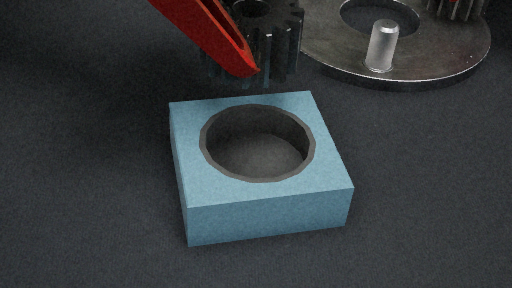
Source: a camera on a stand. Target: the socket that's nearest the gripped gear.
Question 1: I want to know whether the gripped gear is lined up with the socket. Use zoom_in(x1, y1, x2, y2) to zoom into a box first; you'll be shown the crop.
zoom_in(130, 0, 410, 280)
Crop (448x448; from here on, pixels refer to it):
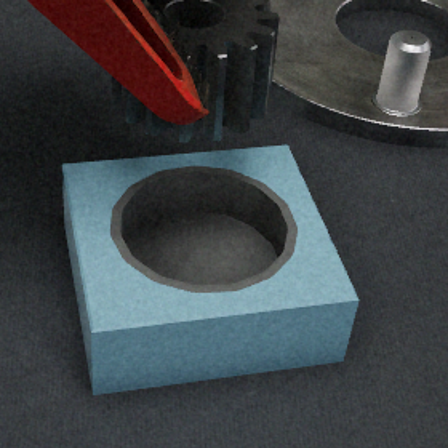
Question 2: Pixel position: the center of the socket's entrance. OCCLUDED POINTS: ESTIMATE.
[204, 224]
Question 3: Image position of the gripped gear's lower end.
[190, 96]
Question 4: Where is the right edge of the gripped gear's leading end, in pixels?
[270, 101]
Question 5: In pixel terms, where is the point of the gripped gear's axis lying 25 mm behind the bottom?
[194, 12]
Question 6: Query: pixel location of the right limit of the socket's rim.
[287, 231]
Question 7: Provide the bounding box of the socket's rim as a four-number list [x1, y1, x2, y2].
[120, 172, 287, 284]
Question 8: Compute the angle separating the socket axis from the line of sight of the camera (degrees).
48°
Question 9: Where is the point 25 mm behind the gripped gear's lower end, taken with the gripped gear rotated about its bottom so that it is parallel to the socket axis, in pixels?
[196, 13]
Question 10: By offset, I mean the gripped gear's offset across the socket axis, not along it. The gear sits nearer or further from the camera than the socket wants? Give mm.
Further, 22.5 mm.
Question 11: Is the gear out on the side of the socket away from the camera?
Yes
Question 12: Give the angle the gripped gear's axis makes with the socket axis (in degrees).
1°
